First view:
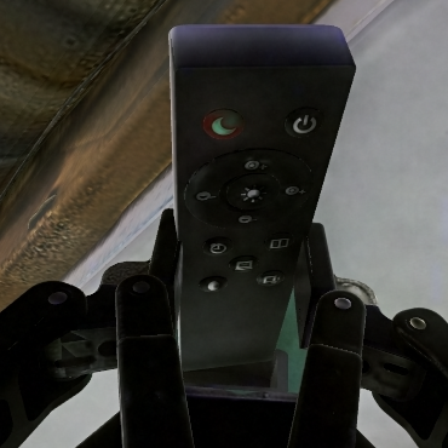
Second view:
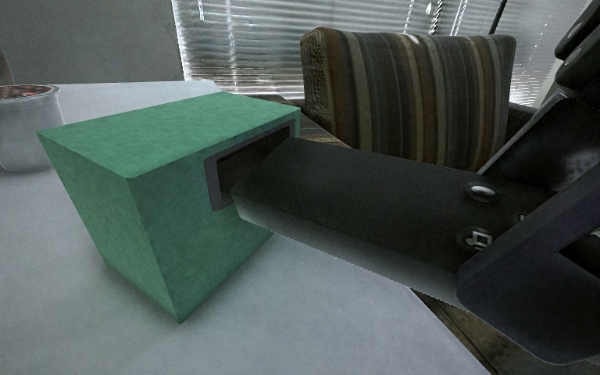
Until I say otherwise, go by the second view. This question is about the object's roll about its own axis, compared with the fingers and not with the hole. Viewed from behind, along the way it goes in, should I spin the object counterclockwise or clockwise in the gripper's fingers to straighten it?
clockwise
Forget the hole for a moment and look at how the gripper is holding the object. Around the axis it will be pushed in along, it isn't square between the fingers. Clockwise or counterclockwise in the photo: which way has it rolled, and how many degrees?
counterclockwise, 12 degrees
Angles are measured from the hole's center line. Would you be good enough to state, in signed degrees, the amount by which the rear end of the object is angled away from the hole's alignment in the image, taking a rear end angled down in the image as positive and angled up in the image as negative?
-3°
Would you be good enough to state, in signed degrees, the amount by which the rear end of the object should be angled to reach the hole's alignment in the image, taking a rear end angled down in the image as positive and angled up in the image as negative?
+3°
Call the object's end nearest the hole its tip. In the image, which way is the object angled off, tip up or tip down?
Tip down
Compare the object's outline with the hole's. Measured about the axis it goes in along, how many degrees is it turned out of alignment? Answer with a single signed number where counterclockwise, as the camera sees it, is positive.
+11 degrees
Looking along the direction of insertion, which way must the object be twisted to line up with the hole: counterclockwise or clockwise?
clockwise
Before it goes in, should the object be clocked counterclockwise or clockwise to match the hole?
clockwise
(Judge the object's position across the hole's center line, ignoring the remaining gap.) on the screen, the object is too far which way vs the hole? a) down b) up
a
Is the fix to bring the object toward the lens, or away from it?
Toward the lens, 5.7 mm.
